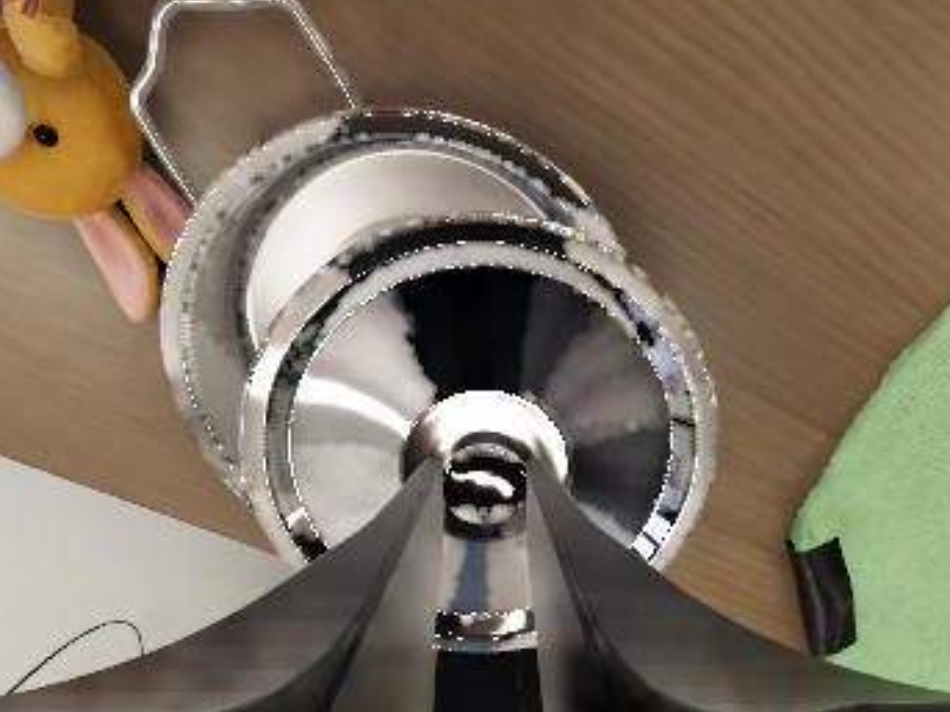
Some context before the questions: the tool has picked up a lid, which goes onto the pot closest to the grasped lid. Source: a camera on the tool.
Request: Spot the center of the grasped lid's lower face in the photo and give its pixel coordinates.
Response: [483, 461]
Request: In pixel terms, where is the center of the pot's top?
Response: [410, 381]
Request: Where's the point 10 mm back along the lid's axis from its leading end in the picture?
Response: [485, 482]
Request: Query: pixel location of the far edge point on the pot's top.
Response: [402, 569]
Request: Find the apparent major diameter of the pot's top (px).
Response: 498 px
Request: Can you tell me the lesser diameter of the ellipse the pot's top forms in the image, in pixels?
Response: 454 px
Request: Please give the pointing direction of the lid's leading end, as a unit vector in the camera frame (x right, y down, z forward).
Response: [-0.06, -0.47, 0.88]
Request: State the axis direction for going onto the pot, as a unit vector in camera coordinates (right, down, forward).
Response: [-0.05, -0.54, 0.84]
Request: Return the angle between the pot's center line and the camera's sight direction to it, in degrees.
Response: 23.9°
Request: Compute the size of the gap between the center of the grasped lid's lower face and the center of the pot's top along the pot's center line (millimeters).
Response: 7.4 mm
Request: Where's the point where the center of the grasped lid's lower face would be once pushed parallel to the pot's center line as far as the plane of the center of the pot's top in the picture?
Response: [483, 445]
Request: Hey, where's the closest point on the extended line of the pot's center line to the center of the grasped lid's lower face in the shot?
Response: [407, 396]
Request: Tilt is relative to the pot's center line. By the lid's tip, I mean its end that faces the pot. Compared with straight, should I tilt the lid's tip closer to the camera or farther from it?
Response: Closer to the camera.
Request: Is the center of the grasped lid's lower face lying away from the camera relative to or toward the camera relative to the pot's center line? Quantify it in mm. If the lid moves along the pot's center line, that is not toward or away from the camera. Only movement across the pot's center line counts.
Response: Away, 13.4 mm
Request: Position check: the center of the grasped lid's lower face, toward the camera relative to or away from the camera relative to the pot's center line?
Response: Away
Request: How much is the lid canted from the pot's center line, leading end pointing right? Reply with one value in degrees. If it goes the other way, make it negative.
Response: -0.3
